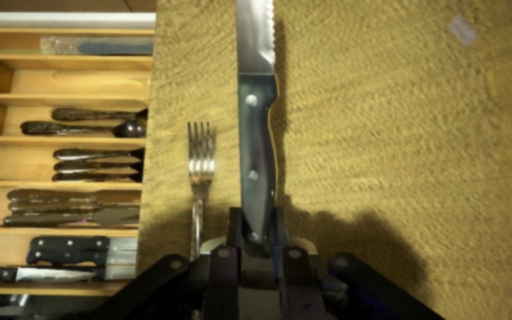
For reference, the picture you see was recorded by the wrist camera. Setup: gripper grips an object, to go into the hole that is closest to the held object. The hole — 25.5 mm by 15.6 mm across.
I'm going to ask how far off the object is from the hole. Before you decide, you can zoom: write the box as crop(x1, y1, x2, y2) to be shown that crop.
crop(170, 130, 360, 320)
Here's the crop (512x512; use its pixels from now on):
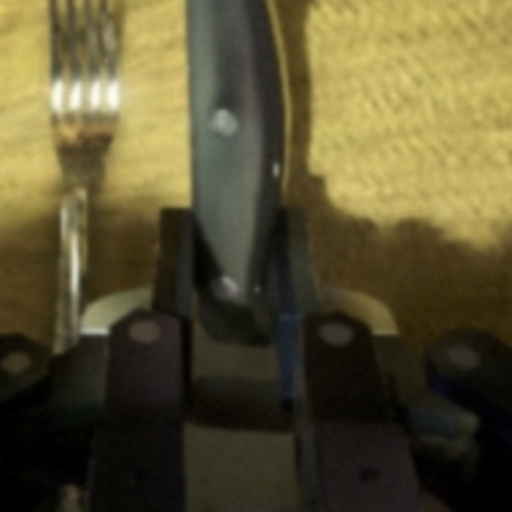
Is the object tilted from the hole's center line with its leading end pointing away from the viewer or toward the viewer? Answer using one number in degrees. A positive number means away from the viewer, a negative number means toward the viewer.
0.6
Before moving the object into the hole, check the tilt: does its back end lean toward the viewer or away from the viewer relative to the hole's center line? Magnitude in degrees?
toward, 0.6°
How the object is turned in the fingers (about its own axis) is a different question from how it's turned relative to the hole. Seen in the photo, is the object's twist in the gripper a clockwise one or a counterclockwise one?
It's a clockwise twist.
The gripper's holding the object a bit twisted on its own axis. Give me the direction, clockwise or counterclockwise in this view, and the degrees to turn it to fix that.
Counterclockwise, 11.3°
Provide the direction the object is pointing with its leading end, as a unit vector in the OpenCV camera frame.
[0.01, 0.92, 0.39]
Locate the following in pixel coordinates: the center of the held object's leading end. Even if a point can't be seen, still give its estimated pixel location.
(245, 334)
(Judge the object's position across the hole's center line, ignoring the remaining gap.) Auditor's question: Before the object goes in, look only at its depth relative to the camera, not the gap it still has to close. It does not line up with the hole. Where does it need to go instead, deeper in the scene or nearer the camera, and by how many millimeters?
Nearer the camera, 6.8 mm
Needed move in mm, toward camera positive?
6.8 mm
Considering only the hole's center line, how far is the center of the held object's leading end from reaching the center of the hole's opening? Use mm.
13.5 mm
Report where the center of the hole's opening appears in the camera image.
(244, 403)
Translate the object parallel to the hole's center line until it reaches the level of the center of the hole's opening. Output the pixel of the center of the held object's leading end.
(246, 381)
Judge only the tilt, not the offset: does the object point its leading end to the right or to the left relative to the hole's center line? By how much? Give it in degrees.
left, 1.0°
